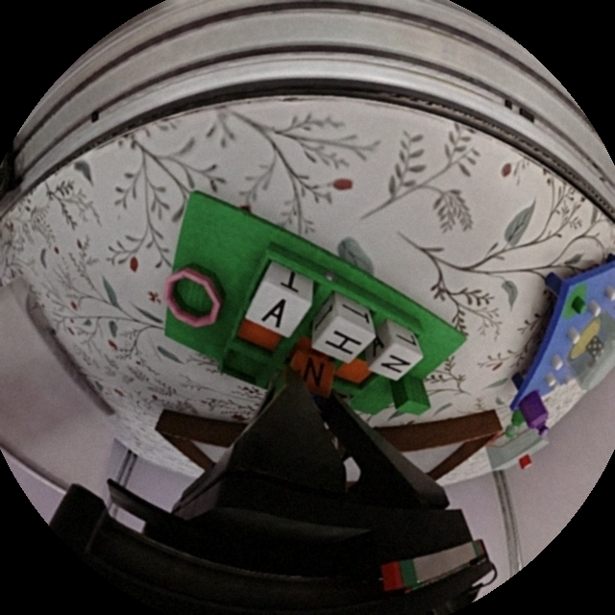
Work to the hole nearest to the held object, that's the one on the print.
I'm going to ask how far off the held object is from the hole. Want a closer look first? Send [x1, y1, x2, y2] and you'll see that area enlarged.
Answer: [240, 290, 360, 410]
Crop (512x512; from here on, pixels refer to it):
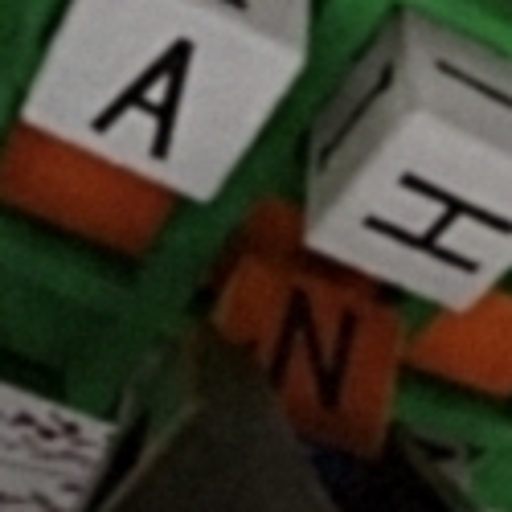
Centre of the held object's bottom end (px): [298, 322]
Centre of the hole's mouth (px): [301, 289]
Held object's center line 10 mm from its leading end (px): [280, 390]
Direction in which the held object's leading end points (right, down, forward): [0.21, -0.60, 0.77]
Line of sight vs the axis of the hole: 47.3°
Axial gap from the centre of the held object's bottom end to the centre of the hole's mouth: 6 mm
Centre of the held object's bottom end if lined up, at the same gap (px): [299, 325]
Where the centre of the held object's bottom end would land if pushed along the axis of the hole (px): [301, 287]
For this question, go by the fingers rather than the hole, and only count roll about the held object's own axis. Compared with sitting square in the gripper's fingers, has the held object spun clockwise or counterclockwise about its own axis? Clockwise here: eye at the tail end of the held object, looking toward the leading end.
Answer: Counterclockwise
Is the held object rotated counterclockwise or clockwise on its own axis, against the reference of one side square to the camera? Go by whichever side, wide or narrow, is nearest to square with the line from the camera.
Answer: Clockwise
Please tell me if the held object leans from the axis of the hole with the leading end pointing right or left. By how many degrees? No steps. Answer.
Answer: Right, 8.8°
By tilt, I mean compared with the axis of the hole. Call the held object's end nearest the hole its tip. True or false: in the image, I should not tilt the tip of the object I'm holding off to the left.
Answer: False
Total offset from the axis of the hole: 0 mm
